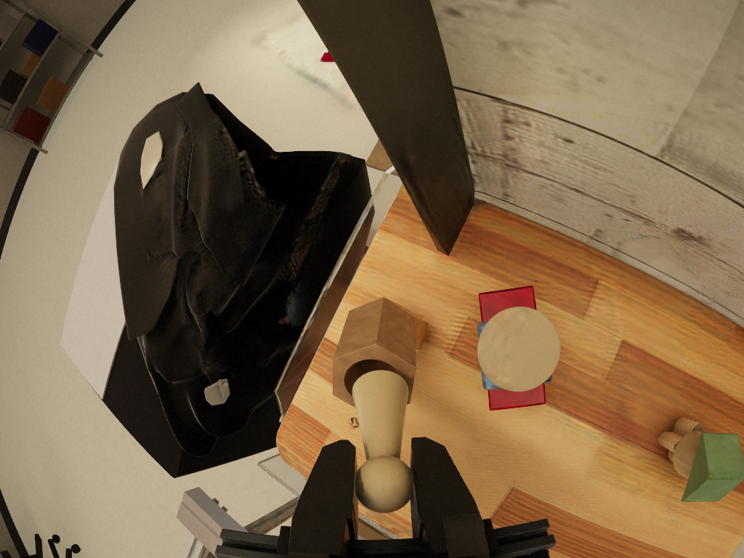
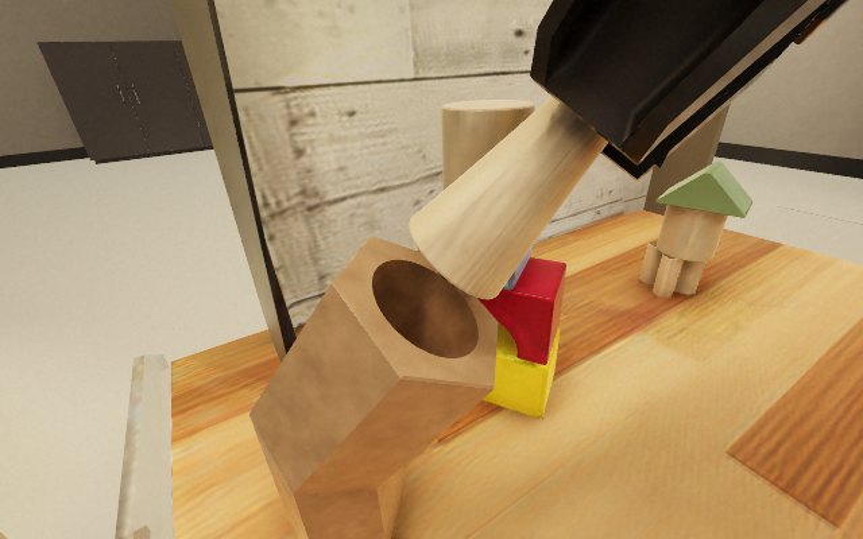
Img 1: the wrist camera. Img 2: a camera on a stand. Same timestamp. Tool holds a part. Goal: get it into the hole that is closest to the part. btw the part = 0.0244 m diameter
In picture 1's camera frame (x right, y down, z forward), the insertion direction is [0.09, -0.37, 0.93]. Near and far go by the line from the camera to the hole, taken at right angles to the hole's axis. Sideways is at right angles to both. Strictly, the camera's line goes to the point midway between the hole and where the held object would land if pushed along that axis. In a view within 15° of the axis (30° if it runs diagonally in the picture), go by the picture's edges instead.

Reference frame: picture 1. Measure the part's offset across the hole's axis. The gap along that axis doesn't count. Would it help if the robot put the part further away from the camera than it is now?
Yes
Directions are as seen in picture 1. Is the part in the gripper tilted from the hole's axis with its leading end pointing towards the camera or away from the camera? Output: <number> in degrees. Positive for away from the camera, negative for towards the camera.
-1
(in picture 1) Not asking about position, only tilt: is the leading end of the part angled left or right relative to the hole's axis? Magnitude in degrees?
6° left
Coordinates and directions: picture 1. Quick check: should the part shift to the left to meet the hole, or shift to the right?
It should shift to the left.
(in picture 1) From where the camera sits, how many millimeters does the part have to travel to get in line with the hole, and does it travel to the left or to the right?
4 mm, to the left
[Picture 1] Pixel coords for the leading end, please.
(380, 391)
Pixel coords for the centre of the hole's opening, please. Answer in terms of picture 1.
(372, 382)
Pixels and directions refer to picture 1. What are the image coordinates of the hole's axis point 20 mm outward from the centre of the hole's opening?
(368, 411)
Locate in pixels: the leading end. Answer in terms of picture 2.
(453, 256)
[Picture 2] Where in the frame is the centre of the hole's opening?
(428, 304)
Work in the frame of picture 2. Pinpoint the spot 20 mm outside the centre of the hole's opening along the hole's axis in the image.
(485, 237)
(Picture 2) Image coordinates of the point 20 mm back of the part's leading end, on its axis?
(520, 184)
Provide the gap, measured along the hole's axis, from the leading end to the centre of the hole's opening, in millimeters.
10
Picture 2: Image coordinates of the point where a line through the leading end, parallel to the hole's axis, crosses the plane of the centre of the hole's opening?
(427, 288)
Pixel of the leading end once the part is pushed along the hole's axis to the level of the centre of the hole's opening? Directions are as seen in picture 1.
(382, 377)
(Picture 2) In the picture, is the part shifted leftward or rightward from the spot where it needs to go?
It's shifted leftward.
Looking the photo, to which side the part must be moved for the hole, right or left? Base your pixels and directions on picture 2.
Right
